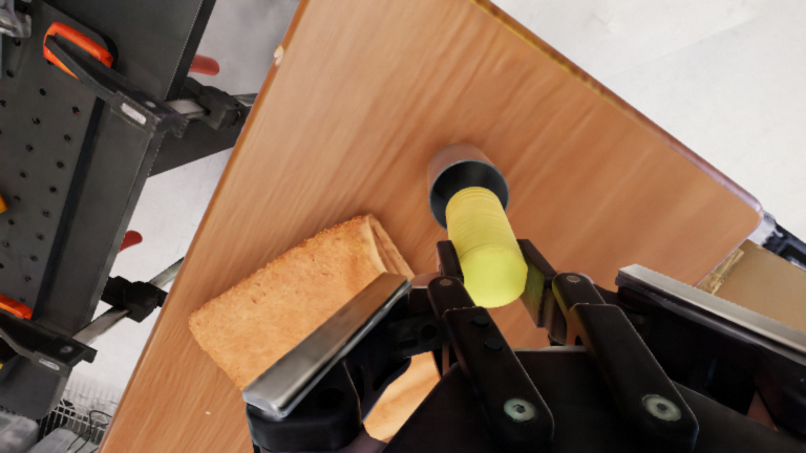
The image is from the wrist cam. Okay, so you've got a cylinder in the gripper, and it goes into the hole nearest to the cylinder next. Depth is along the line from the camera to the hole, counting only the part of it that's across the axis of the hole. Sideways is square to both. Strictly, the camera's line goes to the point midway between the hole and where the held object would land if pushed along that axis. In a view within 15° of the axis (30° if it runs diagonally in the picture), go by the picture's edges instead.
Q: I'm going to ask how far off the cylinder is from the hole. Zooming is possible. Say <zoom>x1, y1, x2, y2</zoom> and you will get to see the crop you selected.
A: <zoom>370, 100, 580, 310</zoom>
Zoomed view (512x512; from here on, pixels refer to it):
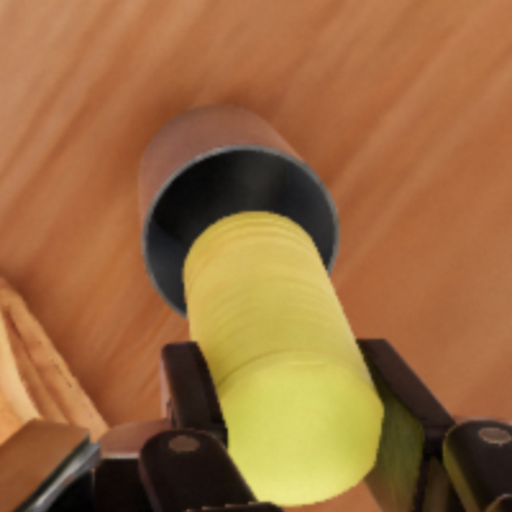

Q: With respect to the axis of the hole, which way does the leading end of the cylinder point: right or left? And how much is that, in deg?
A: 4° right

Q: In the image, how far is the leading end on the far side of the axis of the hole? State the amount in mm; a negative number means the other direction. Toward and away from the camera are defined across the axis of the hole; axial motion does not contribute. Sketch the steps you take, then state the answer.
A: Leading end at [250, 272], hole at [240, 242]
Gap along the axis ≈ 4.8 mm
Pushed straight in, it lands at [248, 265]
Its miss has a component of 24.8 px farther from the camera
Scale that way ≈ 4.21 px/mm
Offset = 24.8 / 4.21 = 5.9 mm
Answer: 5.9

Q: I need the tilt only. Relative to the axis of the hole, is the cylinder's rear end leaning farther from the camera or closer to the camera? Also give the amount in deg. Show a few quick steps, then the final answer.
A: If it were straight, the cylinder would be seen about 20° from end-on
It's seen about 28° from end-on
Its rear end leans 28 - 20 = 8° farther from the camera, so its leading end points closer to the camera
Answer: 8° farther

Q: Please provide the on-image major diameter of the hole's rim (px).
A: 190

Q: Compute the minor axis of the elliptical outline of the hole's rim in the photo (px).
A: 175

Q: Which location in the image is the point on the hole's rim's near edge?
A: [204, 157]

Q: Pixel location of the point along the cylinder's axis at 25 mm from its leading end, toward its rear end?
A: [266, 330]

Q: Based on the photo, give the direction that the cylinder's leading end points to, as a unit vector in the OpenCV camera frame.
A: [0.04, -0.49, 0.87]

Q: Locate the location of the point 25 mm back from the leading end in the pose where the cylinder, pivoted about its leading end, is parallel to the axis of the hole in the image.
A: [268, 313]

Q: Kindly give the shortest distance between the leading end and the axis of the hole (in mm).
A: 5.9
